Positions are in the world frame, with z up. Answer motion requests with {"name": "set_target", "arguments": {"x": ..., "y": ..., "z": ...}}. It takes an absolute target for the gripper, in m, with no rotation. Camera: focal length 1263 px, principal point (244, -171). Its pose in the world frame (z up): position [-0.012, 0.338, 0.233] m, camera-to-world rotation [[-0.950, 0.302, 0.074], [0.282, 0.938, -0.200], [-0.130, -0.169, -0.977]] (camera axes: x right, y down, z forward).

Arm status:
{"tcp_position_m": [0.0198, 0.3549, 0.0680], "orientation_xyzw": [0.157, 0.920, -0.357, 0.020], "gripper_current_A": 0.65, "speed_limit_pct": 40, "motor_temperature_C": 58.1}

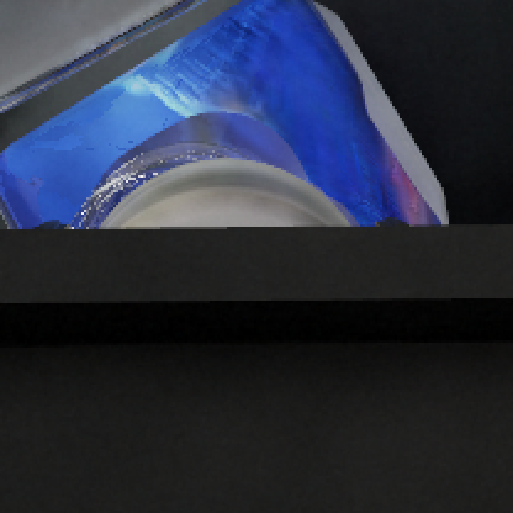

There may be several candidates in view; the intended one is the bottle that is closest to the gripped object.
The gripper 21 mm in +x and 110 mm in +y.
{"name": "set_target", "arguments": {"x": 0.0408, "y": 0.4649, "z": 0.0680}}

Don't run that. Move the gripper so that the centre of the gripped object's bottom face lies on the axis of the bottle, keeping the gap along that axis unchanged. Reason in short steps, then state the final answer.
Now at [0.0198, 0.3549, 0.0680]
Move by [0.0147, -0.0038, 0.0000]
x: 0.0198 + 0.0147 = 0.0345
y: 0.3549 - 0.0038 = 0.3511
z: 0.0680 + 0.0000 = 0.0680
Final answer: {"name": "set_target", "arguments": {"x": 0.0345, "y": 0.3511, "z": 0.0680}}
